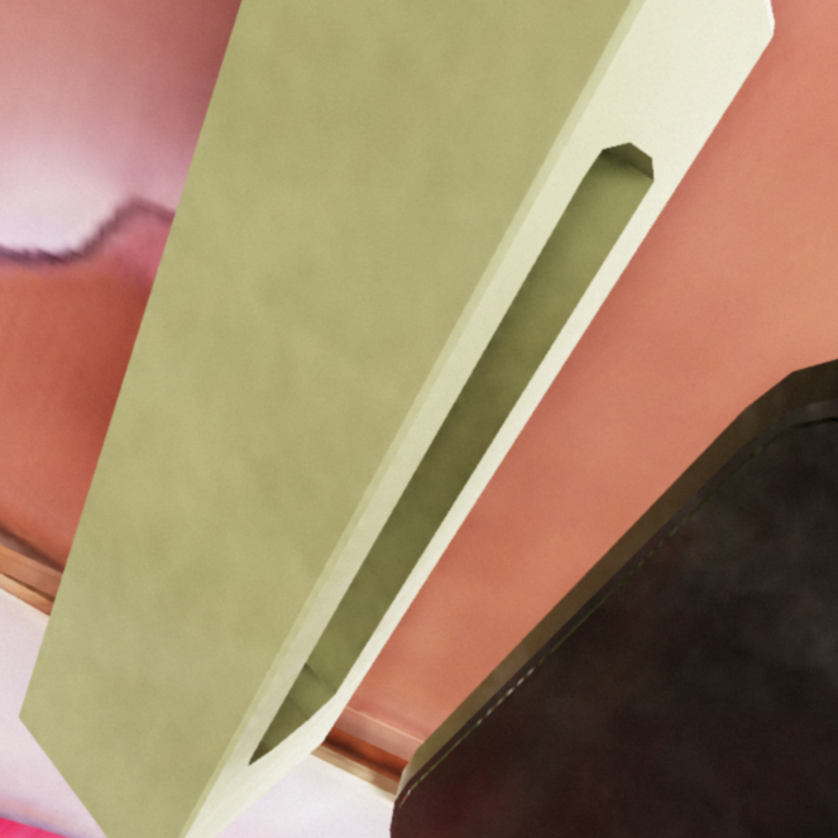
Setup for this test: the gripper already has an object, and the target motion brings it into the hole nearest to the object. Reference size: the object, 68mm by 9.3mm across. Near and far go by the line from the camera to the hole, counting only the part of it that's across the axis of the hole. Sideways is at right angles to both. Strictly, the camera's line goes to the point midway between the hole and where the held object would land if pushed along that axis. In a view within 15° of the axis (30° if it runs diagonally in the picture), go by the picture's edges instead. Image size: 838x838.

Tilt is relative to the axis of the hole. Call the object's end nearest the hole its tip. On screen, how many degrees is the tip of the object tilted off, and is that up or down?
17°, up

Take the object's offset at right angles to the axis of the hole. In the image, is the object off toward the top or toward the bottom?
Top

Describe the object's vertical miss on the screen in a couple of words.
Too far up

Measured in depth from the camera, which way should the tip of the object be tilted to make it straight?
Toward the camera
